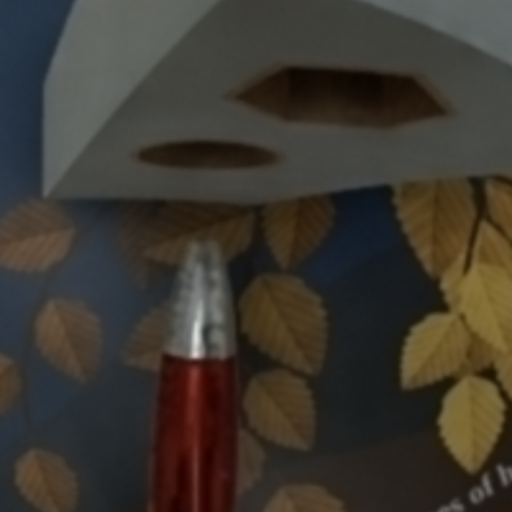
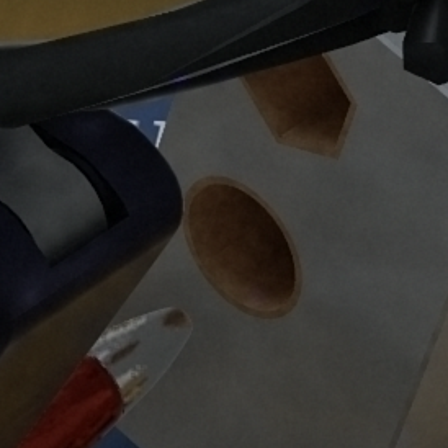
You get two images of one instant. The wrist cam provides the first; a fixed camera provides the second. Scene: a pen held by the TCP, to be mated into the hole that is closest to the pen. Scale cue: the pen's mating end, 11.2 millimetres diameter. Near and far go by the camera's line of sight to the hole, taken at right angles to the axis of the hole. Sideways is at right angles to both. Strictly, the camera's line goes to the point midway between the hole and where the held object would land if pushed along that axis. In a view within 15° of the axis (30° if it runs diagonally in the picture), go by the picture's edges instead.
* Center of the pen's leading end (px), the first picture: (204, 240)
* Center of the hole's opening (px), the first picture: (207, 156)
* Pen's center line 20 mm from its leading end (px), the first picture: (197, 385)
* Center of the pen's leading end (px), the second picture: (182, 319)
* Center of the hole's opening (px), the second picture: (241, 247)
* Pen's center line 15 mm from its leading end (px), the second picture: (93, 385)
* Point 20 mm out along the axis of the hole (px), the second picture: (126, 325)
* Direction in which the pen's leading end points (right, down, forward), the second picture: [0.69, -0.52, 0.50]
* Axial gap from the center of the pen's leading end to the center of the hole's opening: 10.4 mm
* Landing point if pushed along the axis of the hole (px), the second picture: (241, 278)
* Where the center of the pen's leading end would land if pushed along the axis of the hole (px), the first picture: (204, 163)
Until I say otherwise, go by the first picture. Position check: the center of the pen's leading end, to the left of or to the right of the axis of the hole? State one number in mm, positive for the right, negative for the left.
-0.4
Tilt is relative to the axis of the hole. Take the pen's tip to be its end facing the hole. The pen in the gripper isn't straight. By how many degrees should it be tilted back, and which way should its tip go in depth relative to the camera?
5°, tip away from the camera
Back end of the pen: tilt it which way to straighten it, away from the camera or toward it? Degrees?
Toward the camera, 5°
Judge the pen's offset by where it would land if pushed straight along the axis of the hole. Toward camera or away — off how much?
4.6 mm away from the camera.
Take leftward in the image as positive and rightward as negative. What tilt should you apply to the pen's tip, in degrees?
2°
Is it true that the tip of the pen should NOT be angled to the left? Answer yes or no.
no
